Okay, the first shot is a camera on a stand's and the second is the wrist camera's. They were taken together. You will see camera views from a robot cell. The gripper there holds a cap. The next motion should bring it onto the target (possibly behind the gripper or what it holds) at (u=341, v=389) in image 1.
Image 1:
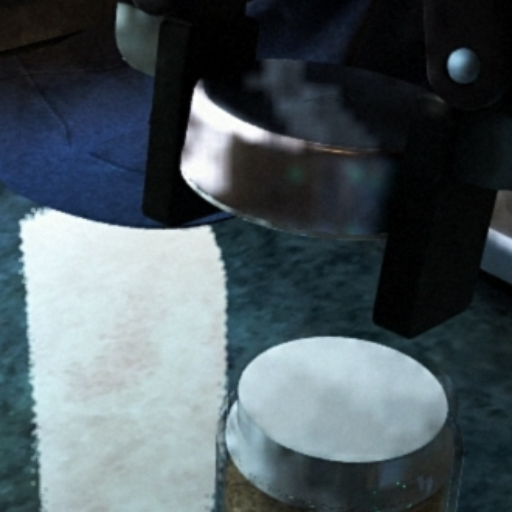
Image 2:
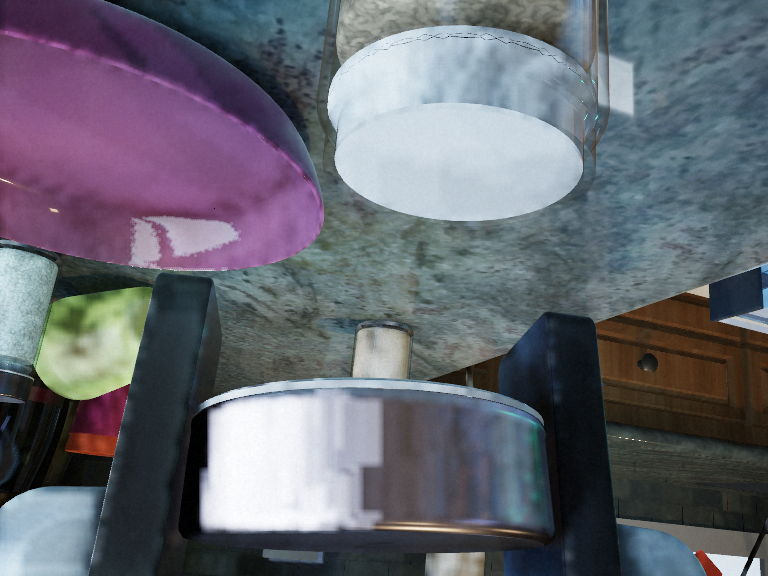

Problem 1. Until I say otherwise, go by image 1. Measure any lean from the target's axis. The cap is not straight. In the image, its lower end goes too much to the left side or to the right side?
left

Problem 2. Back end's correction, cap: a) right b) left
b

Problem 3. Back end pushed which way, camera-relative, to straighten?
Toward the camera.

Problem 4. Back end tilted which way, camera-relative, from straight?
Away from the camera.

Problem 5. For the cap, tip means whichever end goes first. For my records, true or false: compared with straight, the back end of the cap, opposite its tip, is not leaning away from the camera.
False

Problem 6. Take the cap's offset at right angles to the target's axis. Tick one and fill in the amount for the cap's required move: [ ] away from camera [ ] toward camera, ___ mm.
Toward camera, 6.0 mm

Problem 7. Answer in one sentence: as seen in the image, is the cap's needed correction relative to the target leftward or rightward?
Its needed correction is rightward.
